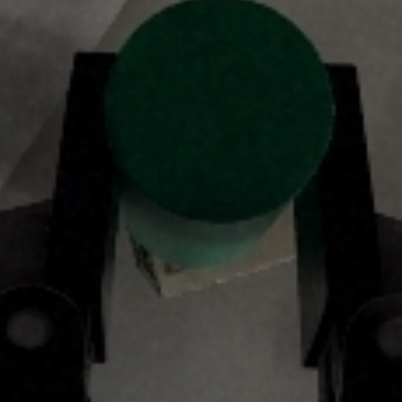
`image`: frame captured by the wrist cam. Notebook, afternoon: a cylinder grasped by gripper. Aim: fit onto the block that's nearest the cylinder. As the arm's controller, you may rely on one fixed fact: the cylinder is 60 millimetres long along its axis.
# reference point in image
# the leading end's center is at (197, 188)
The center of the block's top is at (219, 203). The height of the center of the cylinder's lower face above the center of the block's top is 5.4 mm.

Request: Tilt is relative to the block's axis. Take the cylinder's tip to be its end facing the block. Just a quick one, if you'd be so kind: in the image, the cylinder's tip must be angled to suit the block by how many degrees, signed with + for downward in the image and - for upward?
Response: -15.6°

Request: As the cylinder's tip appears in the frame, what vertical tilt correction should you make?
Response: Tip tilted up

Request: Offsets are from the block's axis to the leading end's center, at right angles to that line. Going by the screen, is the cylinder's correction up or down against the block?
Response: The correction is down on the screen.

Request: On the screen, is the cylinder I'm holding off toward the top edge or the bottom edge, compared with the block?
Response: top

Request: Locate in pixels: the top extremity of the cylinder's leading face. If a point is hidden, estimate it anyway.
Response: (196, 110)

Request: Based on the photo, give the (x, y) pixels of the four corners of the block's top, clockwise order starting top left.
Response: (119, 147), (275, 103), (314, 253), (162, 301)

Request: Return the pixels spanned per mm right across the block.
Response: 5.3

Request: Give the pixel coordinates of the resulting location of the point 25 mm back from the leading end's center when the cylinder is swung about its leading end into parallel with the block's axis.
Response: (231, 206)

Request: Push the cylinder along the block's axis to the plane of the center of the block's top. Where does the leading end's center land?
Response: (191, 185)
